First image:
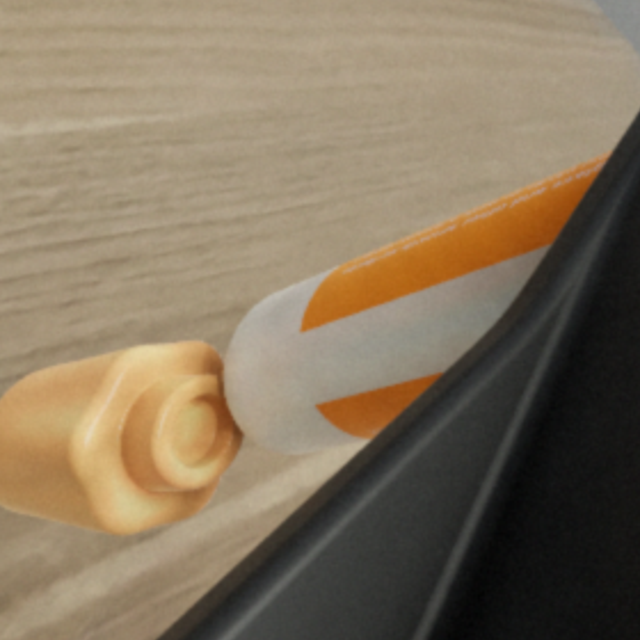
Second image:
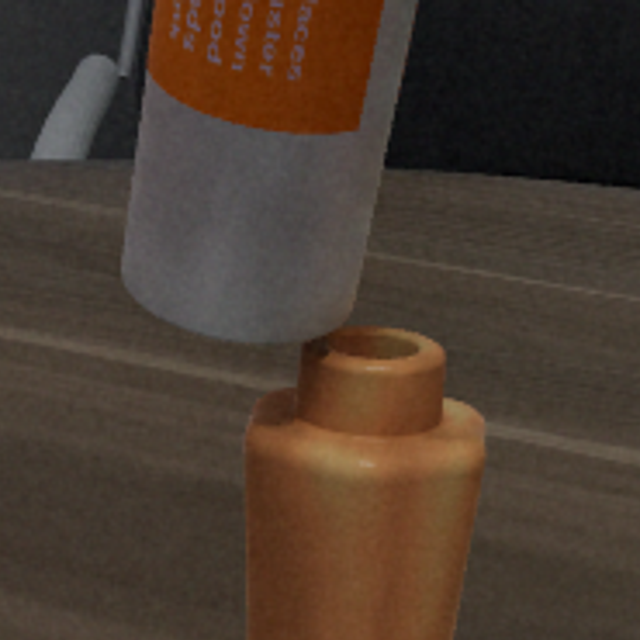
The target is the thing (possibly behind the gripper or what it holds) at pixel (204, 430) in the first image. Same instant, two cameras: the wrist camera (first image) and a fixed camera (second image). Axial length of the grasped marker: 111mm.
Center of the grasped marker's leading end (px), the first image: (300, 367)
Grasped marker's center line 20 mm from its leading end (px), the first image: (399, 337)
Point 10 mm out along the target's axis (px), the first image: (268, 427)
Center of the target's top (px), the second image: (373, 344)
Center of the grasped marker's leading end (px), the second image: (237, 287)
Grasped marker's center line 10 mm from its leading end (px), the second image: (258, 163)
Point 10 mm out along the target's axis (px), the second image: (384, 211)
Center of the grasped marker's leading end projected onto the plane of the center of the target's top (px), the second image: (234, 331)
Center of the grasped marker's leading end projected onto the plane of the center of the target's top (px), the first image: (279, 369)
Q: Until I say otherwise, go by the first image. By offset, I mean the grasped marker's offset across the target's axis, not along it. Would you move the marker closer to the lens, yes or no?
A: Yes
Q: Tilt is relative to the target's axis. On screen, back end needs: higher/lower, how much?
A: Lower, 5°
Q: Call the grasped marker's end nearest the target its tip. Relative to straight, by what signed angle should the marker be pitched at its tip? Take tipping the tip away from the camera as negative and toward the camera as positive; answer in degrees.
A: +12°
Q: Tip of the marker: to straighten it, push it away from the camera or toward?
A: Toward
